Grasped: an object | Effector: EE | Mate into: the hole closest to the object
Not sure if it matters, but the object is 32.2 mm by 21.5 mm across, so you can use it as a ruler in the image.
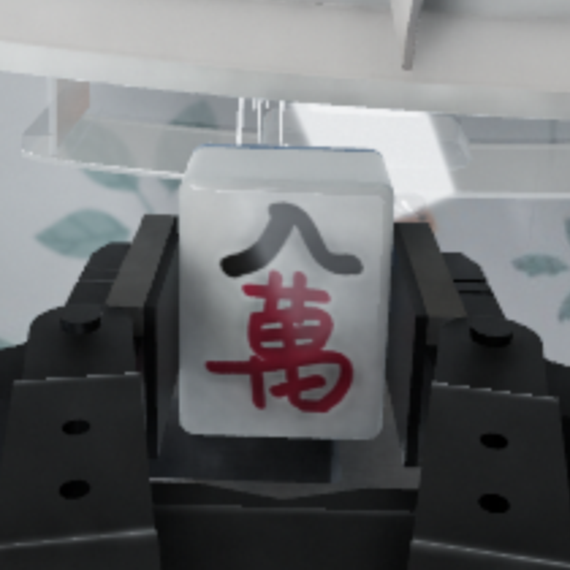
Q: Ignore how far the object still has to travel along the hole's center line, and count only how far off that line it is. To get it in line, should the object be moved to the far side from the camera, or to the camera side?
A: To the far side from the camera, 2 mm.
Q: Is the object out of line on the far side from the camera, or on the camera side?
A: On the camera side, 2 mm.
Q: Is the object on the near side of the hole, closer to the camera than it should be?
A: Yes
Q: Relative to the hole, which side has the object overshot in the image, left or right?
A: Right
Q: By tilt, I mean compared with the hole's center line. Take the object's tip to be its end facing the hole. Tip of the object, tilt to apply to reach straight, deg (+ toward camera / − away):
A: -2°
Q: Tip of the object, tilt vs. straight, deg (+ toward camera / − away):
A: 2°
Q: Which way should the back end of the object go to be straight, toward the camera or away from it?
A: Toward the camera, by 2°.
